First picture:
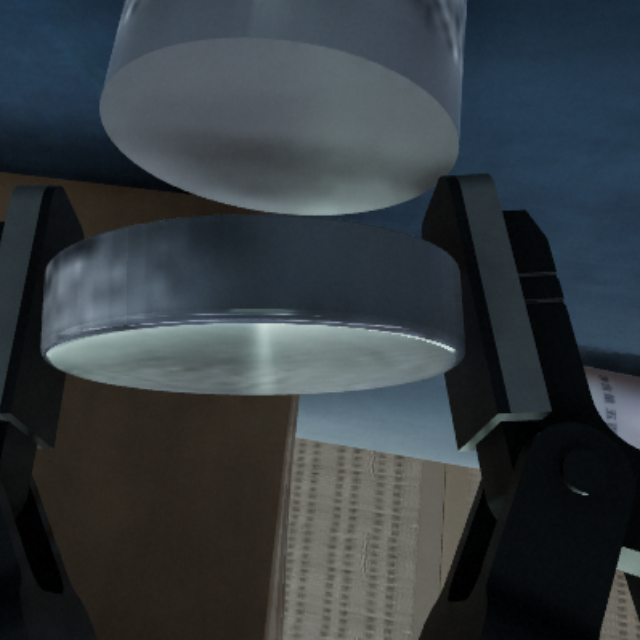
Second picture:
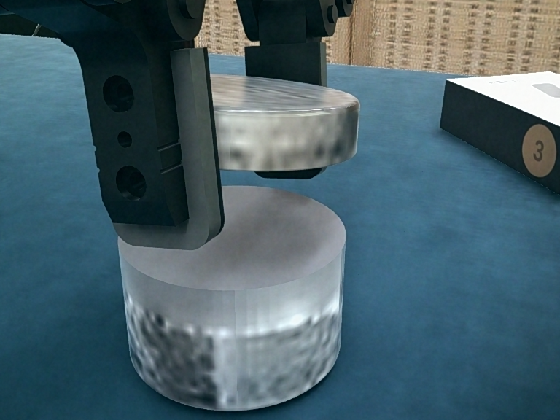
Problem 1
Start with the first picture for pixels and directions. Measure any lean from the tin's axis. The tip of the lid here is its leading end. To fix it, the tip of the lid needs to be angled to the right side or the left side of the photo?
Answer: It needs to be angled to the right side.

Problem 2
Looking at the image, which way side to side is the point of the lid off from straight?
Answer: Left
